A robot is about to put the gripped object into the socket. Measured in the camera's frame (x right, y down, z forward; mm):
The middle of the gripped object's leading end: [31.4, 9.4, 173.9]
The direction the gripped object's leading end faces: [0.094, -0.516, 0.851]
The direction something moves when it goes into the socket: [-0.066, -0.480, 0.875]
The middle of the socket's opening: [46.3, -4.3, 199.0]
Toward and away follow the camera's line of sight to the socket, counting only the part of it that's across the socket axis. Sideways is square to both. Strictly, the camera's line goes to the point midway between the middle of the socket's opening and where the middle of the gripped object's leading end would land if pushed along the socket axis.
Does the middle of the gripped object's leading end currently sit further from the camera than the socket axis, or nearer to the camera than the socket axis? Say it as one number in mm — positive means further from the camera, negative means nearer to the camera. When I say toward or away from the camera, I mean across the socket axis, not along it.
-8
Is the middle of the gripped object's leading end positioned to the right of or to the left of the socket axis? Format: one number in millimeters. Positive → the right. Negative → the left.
-15
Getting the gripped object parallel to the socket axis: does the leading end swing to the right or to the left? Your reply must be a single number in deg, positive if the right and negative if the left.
-9.2
